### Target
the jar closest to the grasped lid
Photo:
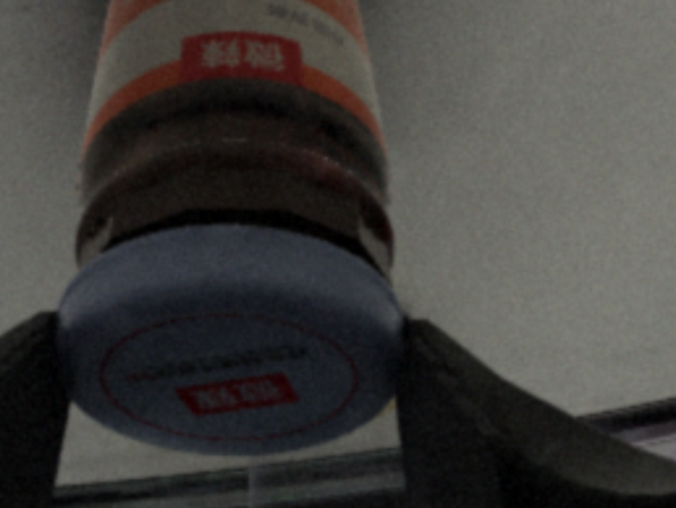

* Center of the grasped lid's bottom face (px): [229, 333]
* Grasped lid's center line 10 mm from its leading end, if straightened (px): [229, 381]
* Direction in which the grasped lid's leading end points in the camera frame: [0.02, -0.80, 0.60]

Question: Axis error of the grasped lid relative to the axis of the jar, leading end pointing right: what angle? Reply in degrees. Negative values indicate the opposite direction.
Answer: 0.9

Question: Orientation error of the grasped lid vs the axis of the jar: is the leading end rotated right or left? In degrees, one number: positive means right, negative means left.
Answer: 0.9

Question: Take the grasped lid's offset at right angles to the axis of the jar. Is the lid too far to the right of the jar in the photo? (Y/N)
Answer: N
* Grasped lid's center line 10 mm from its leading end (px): [228, 381]

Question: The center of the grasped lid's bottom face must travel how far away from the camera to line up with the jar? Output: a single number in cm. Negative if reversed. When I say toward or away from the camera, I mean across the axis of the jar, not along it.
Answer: -0.59

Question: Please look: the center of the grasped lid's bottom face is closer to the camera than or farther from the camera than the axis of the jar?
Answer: Farther
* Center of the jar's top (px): [234, 310]
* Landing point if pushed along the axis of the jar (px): [229, 328]
